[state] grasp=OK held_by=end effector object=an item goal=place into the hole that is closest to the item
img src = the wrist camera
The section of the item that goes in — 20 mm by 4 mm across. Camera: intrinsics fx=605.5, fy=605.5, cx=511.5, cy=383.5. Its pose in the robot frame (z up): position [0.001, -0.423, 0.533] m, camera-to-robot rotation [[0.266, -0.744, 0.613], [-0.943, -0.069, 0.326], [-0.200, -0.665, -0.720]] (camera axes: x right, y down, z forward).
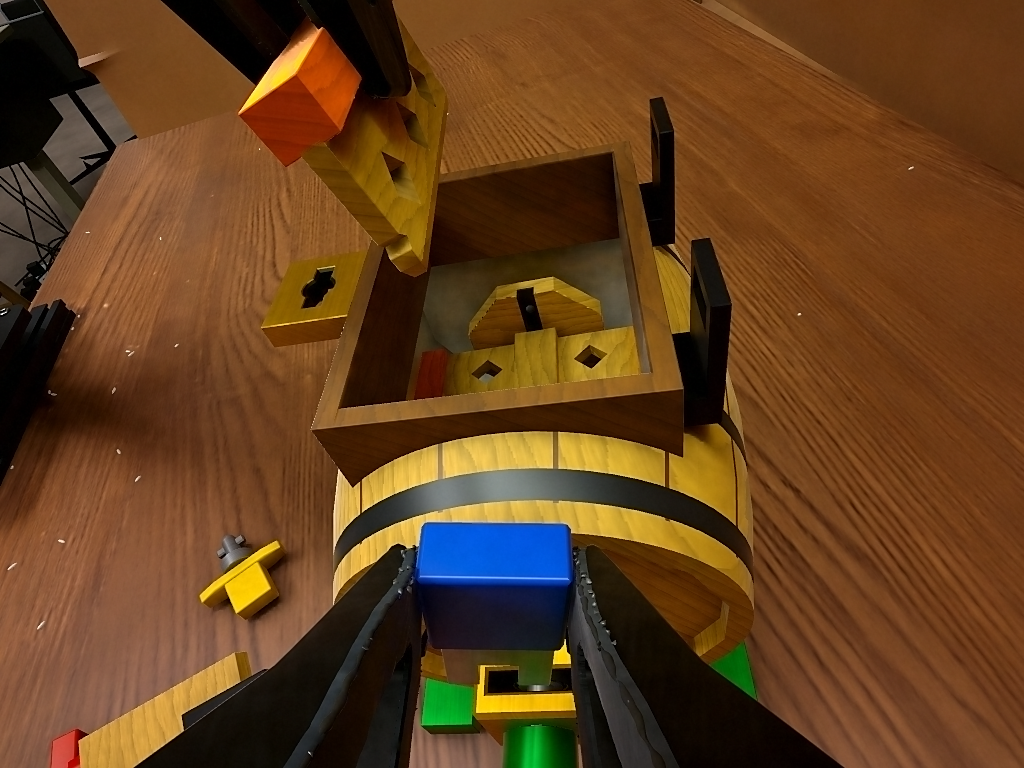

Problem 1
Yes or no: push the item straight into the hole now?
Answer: No. Swing the item's top 12° left and 2° down in the image, pivoting on its lower end. Shift the item 2 mm right and 7 mm up in the image. Then slide it straight in.
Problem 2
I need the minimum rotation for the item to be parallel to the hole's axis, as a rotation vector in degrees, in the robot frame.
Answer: [-11, -5, 0]
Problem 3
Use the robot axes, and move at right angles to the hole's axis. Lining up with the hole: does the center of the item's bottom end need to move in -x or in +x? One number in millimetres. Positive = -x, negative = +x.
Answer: -7
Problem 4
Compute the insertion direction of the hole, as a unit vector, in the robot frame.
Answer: [0.00, 0.00, -1.00]
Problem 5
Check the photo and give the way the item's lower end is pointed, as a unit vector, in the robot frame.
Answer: [-0.09, 0.18, -0.98]
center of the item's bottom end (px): (499, 679)
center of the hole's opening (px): (530, 679)
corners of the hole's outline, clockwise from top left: (487, 669), (575, 665), (576, 690), (486, 693)
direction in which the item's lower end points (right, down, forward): [0.00, 0.71, 0.71]
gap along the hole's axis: 23 mm
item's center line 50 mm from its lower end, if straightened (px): (423, 568)
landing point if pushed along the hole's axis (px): (521, 711)
